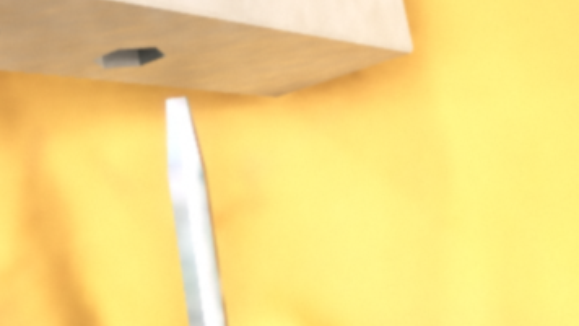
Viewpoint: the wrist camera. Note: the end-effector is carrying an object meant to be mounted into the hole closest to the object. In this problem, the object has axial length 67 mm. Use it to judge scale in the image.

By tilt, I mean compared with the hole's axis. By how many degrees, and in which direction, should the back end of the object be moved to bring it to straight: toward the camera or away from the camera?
12°, toward the camera
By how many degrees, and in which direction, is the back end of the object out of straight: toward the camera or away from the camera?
12°, away from the camera
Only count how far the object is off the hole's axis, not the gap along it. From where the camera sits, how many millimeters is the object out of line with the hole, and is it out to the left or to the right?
4.4 mm, to the right
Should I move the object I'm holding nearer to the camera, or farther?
I should move it farther.
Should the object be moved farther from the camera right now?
Yes
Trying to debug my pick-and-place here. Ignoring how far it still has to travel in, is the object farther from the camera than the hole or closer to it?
Closer
